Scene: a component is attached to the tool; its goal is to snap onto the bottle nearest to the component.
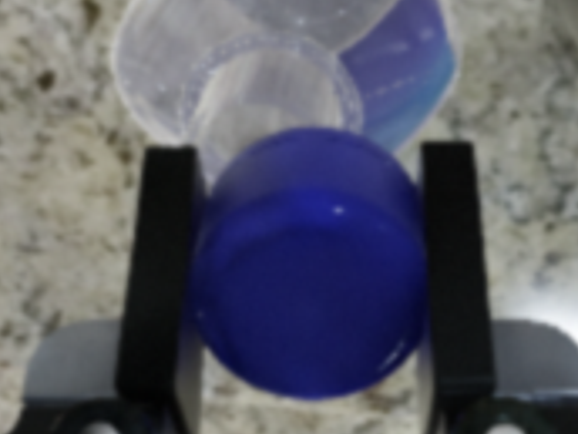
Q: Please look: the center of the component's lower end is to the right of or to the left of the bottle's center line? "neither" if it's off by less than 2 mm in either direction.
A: Right

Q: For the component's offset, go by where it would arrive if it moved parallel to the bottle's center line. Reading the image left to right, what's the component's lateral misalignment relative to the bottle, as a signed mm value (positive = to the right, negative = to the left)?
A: +10 mm

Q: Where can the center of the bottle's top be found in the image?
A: (257, 167)

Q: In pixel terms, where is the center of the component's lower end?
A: (314, 228)

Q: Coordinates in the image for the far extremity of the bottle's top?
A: (247, 236)

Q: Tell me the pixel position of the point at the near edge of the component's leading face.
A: (333, 127)

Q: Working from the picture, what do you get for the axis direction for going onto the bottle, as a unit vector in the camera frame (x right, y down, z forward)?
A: [0.08, -0.42, 0.90]

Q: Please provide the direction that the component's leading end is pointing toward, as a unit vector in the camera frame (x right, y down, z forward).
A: [0.06, -0.40, 0.92]

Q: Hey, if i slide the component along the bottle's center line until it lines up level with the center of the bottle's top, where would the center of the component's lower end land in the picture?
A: (320, 172)

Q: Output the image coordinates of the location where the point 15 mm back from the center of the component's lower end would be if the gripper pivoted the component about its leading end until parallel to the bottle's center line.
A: (308, 284)
